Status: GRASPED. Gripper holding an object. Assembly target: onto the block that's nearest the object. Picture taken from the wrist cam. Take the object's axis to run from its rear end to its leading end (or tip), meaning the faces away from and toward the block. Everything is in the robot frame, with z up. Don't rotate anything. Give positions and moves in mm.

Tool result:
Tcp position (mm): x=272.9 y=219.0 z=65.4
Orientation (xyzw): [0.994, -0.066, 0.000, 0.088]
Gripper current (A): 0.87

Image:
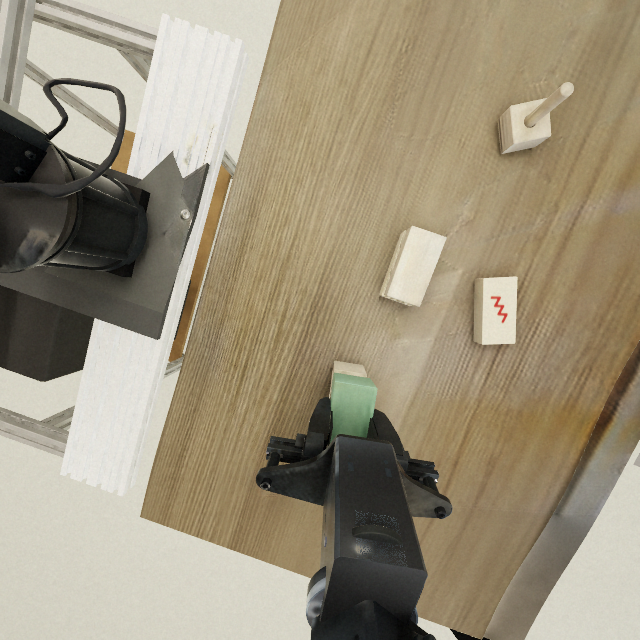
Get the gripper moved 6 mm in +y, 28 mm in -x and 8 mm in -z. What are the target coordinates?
x=244.9 y=225.0 z=57.4
